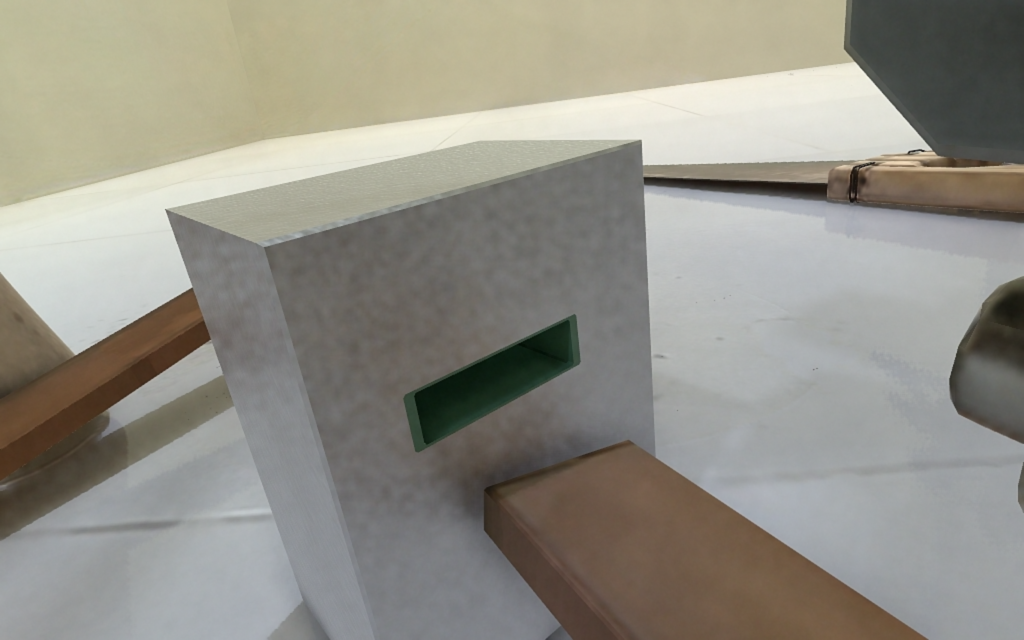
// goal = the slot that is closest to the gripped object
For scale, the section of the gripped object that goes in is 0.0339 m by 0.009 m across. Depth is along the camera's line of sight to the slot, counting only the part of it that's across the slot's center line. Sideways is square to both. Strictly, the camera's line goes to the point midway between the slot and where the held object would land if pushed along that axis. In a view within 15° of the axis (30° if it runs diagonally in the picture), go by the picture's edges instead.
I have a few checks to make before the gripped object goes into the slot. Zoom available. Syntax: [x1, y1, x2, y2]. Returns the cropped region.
[360, 150, 850, 640]
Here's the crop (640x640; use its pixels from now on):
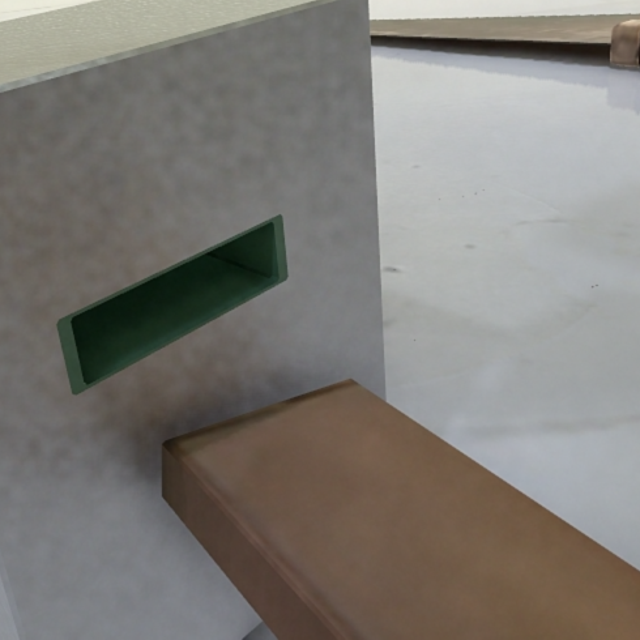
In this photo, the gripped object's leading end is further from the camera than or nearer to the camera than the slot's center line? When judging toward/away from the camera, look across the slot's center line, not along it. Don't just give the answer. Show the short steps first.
Leading end at (259,430), slot at (186,297)
Gap along the axis ≈ 4.3 mm
Pushed straight in, it lands at (239,419)
Its miss has a component of 102.5 px further from the camera
Scale that way ≈ 4.75 px/mm
Offset = 102.5 / 4.75 = 21.6 mm
Final answer: Further
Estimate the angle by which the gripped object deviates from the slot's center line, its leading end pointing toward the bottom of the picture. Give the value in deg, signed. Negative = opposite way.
-7
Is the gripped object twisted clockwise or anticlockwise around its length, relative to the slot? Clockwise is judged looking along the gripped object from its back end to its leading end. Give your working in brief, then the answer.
Across its leading end, its midline runs from (157,463) to (348,402)
Matched to the slot, that would run from (158,480) to (349,386)
So it's rolled about 9° clockwise
Final answer: Clockwise
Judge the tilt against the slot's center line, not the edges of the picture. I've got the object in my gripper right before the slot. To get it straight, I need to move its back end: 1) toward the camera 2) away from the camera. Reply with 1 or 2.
2
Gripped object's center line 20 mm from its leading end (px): (349,509)
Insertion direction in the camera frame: [-0.64, -0.22, 0.74]
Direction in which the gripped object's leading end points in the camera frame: [-0.50, -0.27, 0.82]
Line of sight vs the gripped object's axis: 47 degrees
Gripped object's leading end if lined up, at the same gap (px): (207,307)
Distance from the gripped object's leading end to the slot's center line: 24.5 mm
